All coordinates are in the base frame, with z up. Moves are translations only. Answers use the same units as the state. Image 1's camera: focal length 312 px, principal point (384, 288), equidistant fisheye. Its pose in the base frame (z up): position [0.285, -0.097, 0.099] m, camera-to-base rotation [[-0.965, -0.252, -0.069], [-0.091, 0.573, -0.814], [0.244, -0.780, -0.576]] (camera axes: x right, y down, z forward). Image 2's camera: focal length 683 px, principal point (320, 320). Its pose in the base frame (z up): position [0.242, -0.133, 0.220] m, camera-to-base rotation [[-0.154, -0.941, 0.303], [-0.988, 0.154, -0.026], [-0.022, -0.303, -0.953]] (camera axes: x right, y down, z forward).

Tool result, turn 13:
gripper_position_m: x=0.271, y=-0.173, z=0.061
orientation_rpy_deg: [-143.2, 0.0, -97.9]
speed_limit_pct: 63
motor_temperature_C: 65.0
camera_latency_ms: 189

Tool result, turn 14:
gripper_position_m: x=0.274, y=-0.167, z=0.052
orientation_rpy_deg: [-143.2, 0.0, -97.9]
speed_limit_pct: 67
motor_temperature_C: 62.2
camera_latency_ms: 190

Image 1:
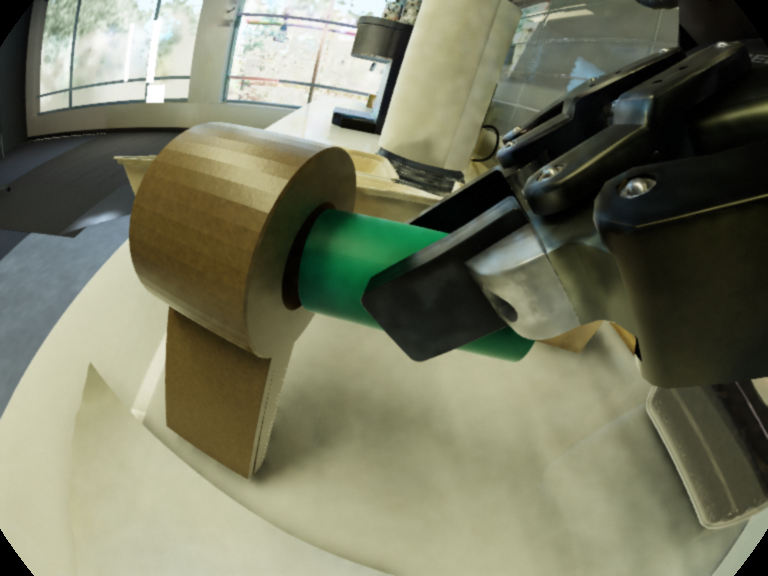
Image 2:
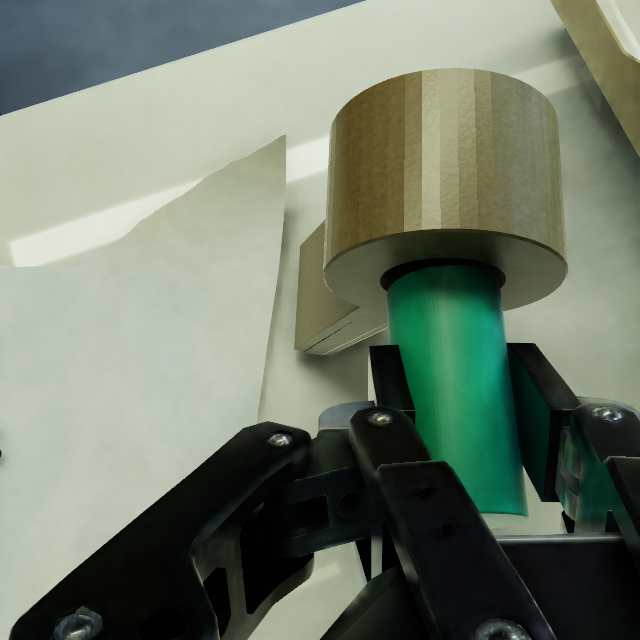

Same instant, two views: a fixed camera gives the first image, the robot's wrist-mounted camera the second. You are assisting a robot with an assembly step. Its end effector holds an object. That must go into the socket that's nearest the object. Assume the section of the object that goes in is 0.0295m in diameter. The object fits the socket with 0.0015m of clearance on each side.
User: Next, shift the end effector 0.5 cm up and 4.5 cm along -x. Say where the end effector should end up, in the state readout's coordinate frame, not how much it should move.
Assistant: x=0.229, y=-0.167, z=0.057

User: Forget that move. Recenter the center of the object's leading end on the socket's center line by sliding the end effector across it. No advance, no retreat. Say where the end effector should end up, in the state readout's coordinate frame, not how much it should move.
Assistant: x=0.274, y=-0.167, z=0.052
